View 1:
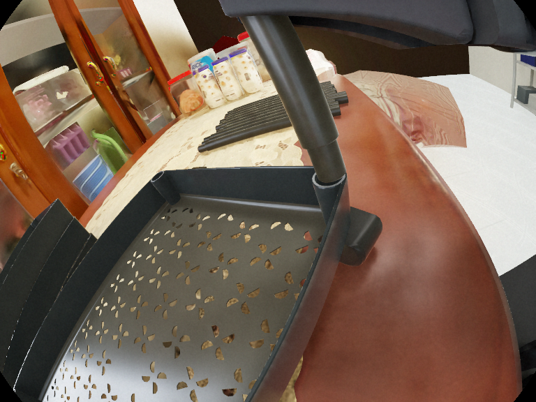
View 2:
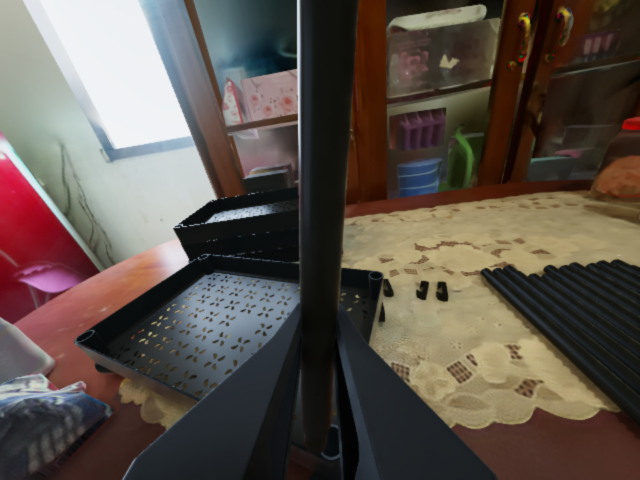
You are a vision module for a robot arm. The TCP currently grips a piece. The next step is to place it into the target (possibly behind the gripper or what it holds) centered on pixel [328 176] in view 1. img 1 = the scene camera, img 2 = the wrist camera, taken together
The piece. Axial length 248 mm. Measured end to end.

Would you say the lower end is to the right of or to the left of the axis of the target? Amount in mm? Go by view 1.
Right, 1.9 mm

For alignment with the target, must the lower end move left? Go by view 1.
Yes

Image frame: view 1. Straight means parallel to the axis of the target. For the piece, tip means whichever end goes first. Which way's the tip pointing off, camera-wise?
Toward the camera.

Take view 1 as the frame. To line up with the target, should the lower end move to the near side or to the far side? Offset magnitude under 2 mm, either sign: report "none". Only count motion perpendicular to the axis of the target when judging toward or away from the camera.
Far side

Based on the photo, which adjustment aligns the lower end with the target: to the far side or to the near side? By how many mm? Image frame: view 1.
Far side, 8.7 mm

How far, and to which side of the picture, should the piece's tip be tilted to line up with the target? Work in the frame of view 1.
5.9° to the left
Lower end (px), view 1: (332, 174)
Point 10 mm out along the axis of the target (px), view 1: (324, 160)
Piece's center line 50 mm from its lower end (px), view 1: (289, 66)
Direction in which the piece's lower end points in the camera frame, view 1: [0.42, 0.79, 0.45]
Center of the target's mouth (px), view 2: (331, 441)
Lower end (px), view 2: (315, 440)
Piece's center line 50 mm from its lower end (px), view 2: (317, 380)
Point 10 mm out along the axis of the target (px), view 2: (329, 433)
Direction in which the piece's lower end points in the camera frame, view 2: [-0.02, 0.93, 0.36]
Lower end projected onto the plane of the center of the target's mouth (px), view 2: (317, 446)
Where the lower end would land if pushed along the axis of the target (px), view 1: (334, 186)
